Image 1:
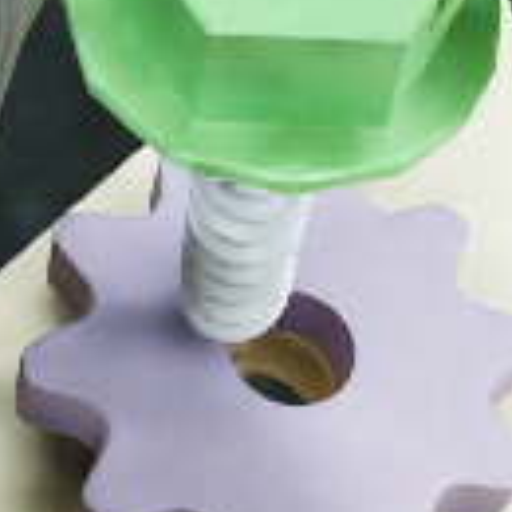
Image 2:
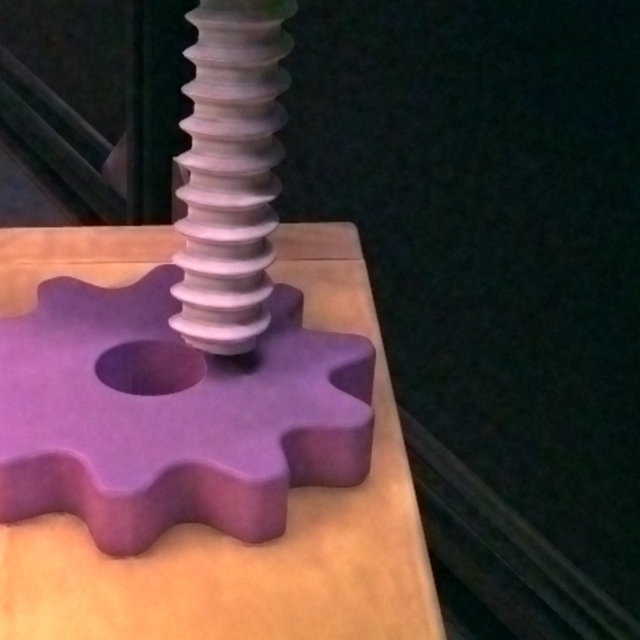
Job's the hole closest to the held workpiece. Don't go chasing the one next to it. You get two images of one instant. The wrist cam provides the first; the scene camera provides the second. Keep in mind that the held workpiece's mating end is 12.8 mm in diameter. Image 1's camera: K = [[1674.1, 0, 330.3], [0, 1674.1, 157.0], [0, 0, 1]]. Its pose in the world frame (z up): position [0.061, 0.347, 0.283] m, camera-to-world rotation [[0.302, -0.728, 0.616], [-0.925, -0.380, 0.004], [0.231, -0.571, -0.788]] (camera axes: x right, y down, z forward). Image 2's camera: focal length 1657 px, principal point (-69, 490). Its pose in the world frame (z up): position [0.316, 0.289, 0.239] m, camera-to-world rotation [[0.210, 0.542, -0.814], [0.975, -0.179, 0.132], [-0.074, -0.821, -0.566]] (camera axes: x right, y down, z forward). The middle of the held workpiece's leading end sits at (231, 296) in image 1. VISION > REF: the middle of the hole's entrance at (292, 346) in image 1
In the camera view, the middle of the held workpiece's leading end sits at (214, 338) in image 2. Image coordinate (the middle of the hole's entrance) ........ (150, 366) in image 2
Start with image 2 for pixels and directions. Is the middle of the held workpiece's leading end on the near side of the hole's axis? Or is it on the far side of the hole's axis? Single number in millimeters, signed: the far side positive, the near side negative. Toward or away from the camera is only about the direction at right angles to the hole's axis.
+2
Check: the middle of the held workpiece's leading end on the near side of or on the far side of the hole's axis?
Far side
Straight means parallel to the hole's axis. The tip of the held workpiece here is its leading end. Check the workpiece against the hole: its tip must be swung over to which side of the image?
Right
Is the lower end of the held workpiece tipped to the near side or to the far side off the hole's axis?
Near side
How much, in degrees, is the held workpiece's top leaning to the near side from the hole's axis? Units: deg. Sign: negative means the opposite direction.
-6
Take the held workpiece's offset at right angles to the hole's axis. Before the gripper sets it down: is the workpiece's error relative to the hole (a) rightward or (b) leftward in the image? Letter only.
a
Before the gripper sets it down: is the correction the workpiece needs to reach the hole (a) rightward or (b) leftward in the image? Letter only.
b
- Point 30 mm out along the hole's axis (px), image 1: (365, 181)
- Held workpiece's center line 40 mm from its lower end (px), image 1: (273, 67)
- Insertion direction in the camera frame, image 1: [-0.23, 0.57, 0.79]
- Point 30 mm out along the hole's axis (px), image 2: (150, 131)
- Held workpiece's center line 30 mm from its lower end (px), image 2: (231, 89)
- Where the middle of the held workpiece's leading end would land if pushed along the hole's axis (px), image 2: (213, 359)
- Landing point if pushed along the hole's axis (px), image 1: (226, 310)
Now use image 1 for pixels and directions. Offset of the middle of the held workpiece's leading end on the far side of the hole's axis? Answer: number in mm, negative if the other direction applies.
+1
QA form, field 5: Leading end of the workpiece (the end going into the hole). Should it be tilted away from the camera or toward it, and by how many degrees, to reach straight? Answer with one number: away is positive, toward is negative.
-5°
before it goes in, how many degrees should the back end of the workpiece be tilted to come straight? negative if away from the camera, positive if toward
-5°
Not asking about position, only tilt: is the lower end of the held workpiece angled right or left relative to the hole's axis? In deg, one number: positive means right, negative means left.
+4
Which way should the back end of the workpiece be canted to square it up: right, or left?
It should be canted right.
